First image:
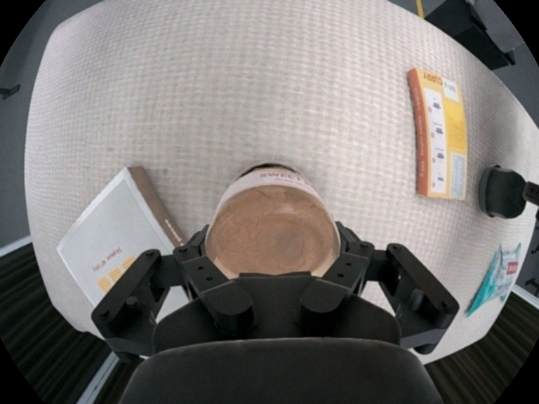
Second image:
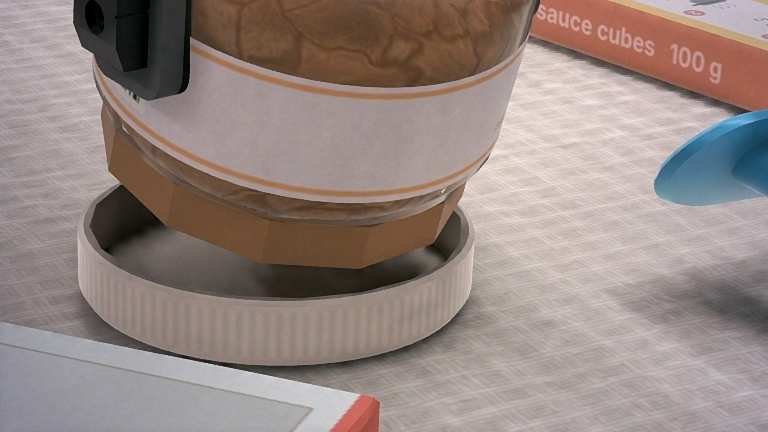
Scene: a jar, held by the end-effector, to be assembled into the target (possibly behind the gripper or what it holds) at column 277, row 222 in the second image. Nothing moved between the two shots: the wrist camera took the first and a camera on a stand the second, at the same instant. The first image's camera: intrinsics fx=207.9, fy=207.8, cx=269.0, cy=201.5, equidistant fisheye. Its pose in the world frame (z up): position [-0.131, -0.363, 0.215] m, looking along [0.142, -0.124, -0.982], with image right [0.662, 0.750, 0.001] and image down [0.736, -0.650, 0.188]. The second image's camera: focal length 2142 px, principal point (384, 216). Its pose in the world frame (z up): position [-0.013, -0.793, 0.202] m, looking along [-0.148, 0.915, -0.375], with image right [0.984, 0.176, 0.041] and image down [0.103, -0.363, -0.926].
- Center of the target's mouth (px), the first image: (270, 206)
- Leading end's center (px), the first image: (272, 209)
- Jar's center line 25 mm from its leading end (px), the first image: (272, 226)
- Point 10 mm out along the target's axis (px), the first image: (270, 209)
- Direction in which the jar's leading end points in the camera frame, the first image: [0.00, -0.46, 0.89]
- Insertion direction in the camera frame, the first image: [0.00, -0.19, 0.98]
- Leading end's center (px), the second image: (282, 155)
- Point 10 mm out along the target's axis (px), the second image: (278, 177)
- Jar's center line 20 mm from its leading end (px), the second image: (301, 74)
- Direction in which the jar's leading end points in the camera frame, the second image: [-0.21, 0.80, 0.56]
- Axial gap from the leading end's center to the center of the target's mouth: 14 mm
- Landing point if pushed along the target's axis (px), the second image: (280, 220)
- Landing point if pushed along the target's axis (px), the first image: (271, 206)
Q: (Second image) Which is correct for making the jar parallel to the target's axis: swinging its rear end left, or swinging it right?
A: Left
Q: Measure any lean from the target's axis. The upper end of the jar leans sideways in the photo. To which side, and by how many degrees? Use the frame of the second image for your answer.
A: Right, 9.5°
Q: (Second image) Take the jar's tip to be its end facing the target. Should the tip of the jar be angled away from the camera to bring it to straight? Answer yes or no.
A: no
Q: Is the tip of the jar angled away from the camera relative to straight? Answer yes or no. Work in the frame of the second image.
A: yes
